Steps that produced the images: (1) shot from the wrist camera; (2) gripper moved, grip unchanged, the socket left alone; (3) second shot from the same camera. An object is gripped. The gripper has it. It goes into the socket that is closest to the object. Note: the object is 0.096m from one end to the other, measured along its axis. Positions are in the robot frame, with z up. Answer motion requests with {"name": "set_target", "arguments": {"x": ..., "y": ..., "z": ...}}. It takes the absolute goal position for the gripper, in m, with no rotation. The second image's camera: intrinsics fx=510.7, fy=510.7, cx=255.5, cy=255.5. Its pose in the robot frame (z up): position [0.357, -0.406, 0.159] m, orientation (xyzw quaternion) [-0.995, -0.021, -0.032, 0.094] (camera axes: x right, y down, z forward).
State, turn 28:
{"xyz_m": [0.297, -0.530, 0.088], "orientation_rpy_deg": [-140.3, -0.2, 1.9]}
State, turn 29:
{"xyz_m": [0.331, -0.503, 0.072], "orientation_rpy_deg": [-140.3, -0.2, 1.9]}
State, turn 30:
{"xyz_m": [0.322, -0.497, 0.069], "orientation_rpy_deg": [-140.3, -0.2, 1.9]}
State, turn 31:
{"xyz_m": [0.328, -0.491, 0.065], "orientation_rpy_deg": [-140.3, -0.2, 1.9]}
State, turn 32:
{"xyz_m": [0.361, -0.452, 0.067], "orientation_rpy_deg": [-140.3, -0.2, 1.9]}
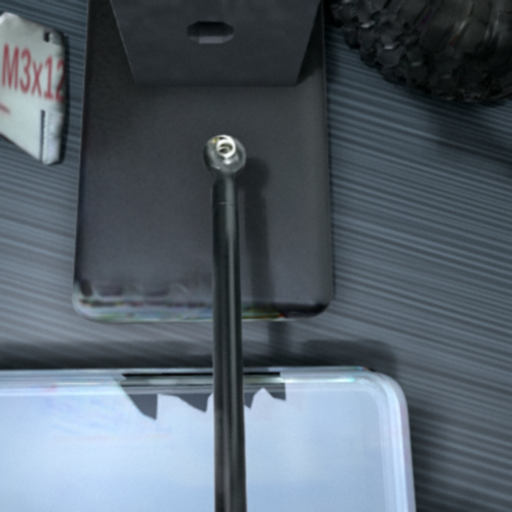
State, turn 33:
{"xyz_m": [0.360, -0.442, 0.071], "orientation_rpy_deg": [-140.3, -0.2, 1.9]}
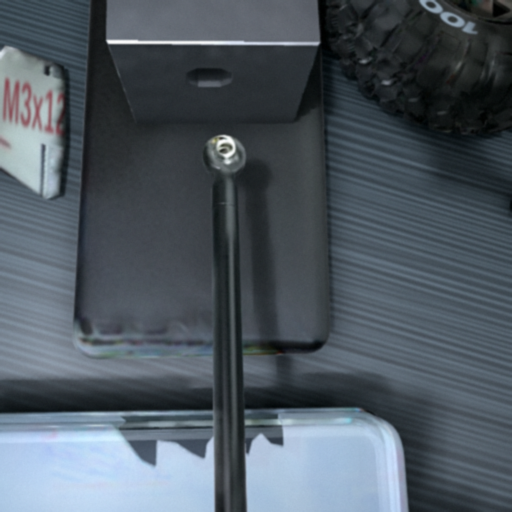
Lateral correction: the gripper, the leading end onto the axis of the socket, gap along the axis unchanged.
{"name": "set_target", "arguments": {"x": 0.357, "y": -0.442, "z": 0.066}}
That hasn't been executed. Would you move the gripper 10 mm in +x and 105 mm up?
{"name": "set_target", "arguments": {"x": 0.370, "y": -0.442, "z": 0.176}}
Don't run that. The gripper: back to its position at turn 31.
{"name": "set_target", "arguments": {"x": 0.328, "y": -0.491, "z": 0.065}}
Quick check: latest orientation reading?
[-140.3, -0.2, 1.9]
